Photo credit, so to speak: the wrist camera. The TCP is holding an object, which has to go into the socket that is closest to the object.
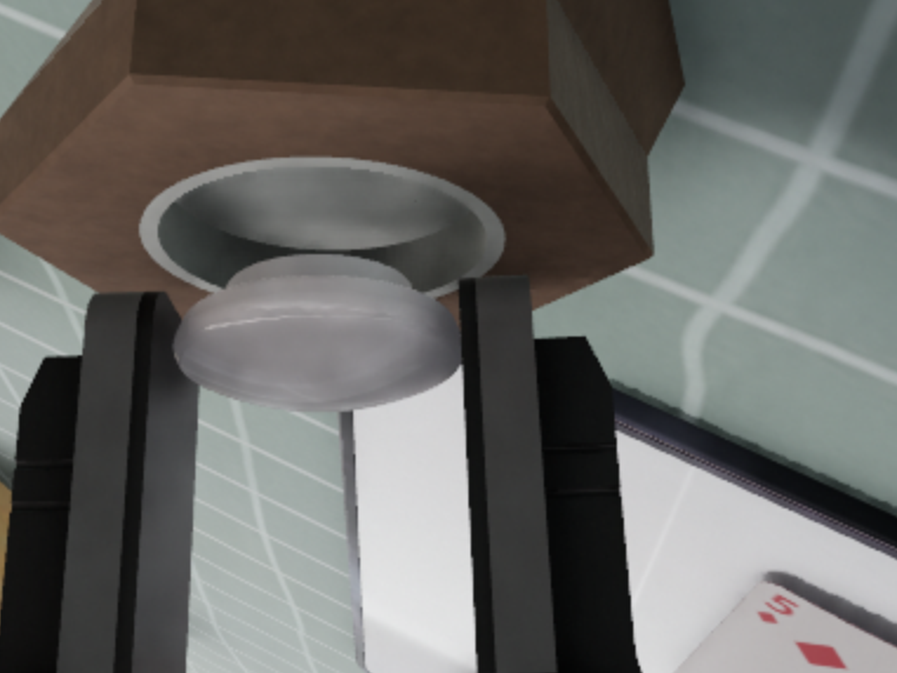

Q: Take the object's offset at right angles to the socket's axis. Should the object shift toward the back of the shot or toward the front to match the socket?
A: Toward the front
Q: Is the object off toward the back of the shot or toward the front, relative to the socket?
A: Toward the back
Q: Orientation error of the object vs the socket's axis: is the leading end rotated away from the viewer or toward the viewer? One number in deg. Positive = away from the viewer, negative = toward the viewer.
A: 0
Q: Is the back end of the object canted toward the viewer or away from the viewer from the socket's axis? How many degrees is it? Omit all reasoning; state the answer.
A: 0°
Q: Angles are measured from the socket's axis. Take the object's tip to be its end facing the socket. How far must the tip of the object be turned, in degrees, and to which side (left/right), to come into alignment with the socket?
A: 2 degrees, right
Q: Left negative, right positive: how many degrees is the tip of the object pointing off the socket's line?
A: -2°
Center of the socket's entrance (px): [322, 243]
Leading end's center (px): [319, 292]
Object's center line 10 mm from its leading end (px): [319, 383]
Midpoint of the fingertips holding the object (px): [316, 377]
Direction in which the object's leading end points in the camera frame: [0.00, -0.93, 0.37]
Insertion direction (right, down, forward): [0.03, -0.93, 0.36]
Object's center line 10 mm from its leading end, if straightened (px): [316, 383]
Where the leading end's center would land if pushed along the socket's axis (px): [320, 251]
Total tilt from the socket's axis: 2°
